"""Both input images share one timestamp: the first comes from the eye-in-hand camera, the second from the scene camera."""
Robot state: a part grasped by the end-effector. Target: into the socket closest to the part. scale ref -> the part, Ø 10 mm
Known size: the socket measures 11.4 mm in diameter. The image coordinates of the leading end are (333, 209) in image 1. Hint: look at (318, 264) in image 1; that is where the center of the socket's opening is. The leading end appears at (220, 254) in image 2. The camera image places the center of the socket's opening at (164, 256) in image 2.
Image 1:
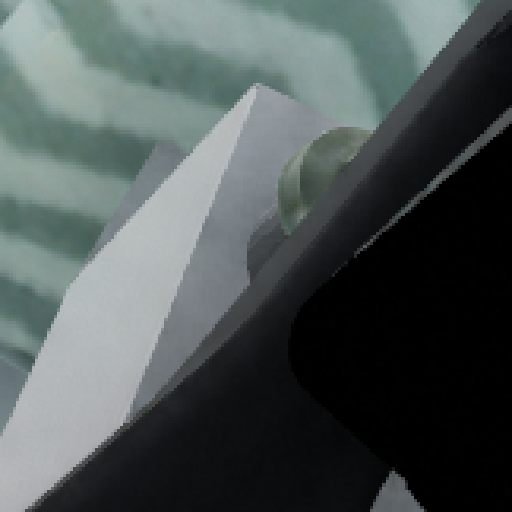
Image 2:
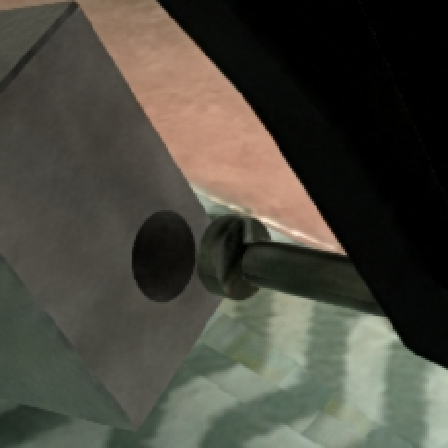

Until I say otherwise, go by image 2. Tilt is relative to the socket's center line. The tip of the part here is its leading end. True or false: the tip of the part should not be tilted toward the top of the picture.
True
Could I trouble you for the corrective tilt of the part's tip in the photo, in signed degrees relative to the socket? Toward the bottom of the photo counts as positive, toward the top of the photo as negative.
+6°
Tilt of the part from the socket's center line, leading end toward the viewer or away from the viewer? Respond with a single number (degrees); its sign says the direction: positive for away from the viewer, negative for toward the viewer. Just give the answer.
2
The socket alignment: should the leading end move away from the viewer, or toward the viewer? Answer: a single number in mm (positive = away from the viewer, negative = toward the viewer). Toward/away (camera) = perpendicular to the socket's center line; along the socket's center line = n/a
-2.4
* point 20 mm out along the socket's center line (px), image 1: (438, 173)
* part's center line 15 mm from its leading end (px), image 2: (318, 275)
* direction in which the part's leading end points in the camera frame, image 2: [-0.70, -0.15, 0.70]
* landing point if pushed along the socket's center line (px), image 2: (178, 250)
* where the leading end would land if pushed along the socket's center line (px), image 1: (297, 239)
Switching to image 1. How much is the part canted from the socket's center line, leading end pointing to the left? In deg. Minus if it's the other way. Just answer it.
6
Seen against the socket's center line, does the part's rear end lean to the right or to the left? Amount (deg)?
6° right
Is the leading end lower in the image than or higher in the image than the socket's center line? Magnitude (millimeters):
1.6 mm higher
